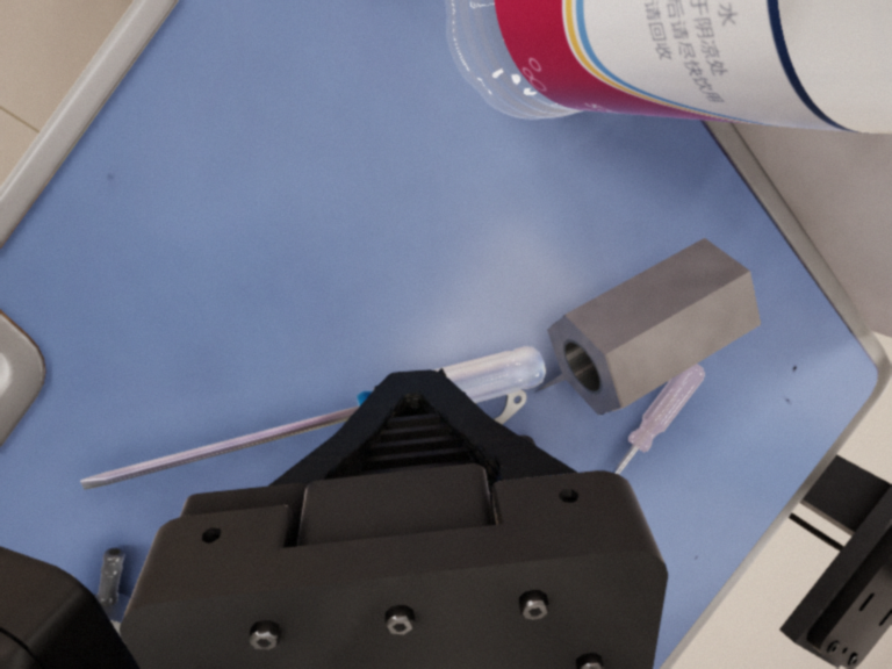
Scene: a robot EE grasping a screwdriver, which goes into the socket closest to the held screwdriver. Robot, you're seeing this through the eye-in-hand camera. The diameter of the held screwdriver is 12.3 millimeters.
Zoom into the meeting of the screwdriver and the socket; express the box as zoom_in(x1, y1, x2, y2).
zoom_in(430, 220, 660, 450)
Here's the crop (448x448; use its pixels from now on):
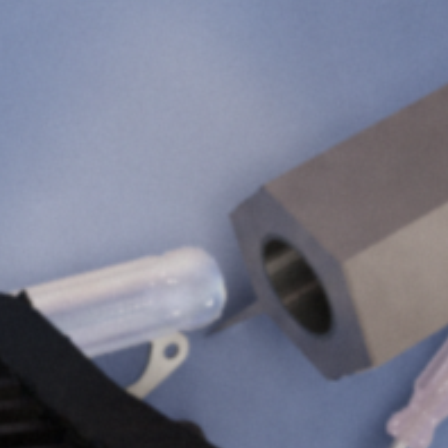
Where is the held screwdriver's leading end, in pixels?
(218, 280)
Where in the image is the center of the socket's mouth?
(296, 287)
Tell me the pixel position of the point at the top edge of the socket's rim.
(269, 241)
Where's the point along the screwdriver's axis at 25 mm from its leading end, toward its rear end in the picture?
(64, 320)
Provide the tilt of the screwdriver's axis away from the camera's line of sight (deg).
70 degrees
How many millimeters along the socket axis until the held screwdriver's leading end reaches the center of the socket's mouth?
12.8 mm
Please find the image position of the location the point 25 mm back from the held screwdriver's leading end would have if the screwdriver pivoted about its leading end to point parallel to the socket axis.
(79, 358)
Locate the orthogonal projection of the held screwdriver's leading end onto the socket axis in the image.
(231, 325)
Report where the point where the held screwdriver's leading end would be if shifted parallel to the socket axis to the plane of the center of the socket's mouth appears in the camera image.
(285, 242)
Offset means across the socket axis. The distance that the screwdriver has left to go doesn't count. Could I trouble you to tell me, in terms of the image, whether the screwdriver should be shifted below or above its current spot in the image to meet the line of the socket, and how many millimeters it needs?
Below, 7.0 mm
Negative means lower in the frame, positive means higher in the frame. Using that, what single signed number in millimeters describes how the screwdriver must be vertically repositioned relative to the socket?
-7.0 mm
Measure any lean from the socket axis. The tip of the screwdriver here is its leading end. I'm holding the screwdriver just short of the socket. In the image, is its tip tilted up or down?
Down
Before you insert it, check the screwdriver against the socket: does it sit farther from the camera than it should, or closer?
Closer
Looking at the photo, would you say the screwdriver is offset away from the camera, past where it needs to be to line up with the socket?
No
